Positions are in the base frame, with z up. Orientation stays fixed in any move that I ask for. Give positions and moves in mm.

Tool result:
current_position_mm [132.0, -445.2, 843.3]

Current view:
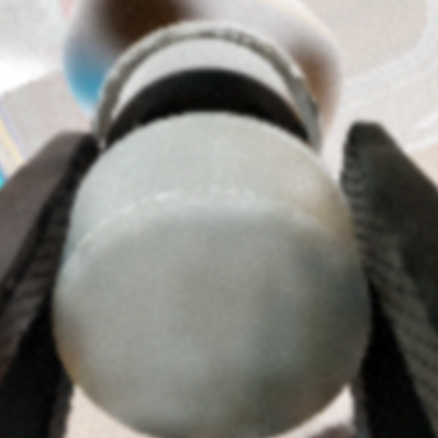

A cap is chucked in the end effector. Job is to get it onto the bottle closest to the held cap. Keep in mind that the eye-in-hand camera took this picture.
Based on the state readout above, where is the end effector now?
[132.0, -445.2, 843.3]

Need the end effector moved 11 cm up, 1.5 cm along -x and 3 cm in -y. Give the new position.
[117.0, -475.2, 953.3]
